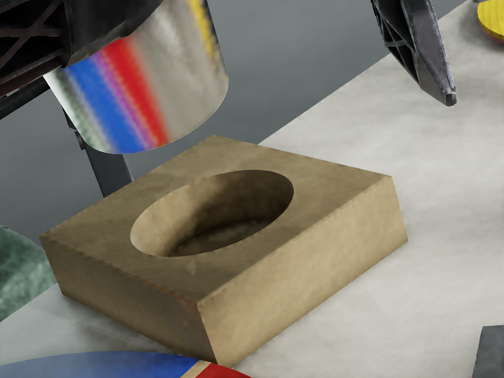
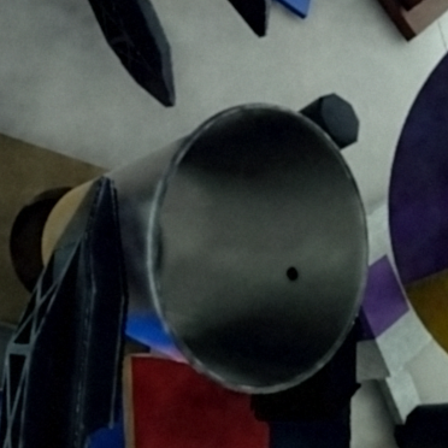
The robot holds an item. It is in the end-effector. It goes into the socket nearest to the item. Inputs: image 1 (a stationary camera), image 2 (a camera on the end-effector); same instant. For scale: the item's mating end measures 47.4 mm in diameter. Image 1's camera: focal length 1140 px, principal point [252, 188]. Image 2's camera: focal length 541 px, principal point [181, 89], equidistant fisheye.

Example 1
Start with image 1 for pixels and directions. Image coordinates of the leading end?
[155, 105]
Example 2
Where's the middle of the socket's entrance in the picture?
[211, 211]
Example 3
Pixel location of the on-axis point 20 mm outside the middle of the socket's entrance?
[191, 152]
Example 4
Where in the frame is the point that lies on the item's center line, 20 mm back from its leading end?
[129, 47]
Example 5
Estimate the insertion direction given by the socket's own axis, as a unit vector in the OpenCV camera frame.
[0.28, 0.87, 0.41]
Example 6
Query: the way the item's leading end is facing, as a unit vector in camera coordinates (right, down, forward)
[0.31, 0.75, 0.59]
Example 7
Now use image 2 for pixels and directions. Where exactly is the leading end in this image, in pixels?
[104, 248]
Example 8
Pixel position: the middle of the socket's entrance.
[72, 248]
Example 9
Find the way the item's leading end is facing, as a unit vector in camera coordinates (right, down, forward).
[-0.55, 0.24, 0.80]
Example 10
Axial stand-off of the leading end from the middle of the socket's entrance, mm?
39 mm
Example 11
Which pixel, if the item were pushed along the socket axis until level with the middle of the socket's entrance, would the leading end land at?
[71, 265]
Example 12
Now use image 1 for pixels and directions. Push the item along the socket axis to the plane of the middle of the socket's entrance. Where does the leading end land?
[195, 222]
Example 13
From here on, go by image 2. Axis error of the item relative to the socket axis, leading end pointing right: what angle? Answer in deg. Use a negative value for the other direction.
-7
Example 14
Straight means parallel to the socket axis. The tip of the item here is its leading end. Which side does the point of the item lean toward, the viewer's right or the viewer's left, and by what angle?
The viewer's left, 7°
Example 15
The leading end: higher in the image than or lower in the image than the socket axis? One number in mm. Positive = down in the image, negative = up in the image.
7
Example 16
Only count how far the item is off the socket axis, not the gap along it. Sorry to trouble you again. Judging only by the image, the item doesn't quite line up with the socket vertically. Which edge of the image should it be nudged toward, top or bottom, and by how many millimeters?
Top, 7 mm
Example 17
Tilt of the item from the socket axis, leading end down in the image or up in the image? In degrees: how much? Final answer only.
up, 10 deg
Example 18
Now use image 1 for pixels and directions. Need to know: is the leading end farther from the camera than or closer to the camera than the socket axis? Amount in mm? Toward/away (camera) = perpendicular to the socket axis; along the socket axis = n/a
closer, 4 mm
